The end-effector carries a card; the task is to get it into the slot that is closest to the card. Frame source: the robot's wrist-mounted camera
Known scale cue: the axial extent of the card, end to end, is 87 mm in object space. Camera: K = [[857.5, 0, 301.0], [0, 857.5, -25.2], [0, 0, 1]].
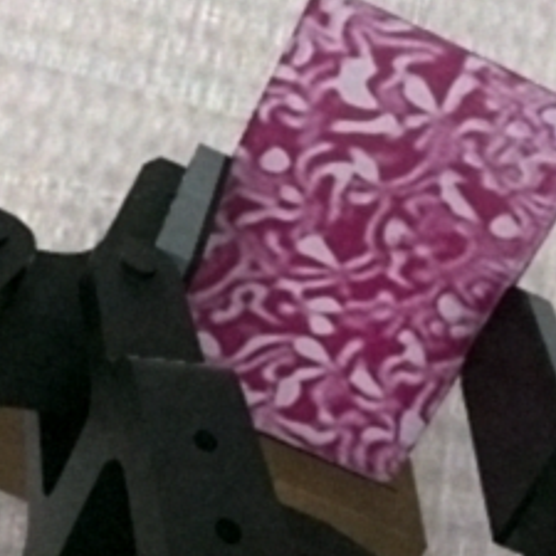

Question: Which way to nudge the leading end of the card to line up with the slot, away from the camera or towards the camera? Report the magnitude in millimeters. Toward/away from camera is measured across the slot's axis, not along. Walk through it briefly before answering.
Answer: Leading end at (257, 430), slot at (237, 421)
Gap along the axis ≈ 2.5 mm
Pushed straight in, it lands at (252, 441)
Its miss has a component of 8.8 px towards the camera
Scale that way ≈ 3.26 px/mm
Offset = 8.8 / 3.26 = 2.7 mm
Final answer: away, 2.7 mm

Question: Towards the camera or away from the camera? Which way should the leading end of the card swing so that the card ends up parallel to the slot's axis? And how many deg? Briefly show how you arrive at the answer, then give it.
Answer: If it were straight, the card would be seen about 55° from end-on
It's seen about 50° from end-on
Its back end leans 55 - 50 = 5° towards the camera, so its leading end points away from the camera
Final answer: towards, 5°
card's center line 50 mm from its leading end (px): (372, 225)
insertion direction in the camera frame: [-0.44, 0.89, 0.15]
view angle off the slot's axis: 55°
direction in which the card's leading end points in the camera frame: [-0.43, 0.87, 0.24]
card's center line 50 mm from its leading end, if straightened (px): (372, 214)
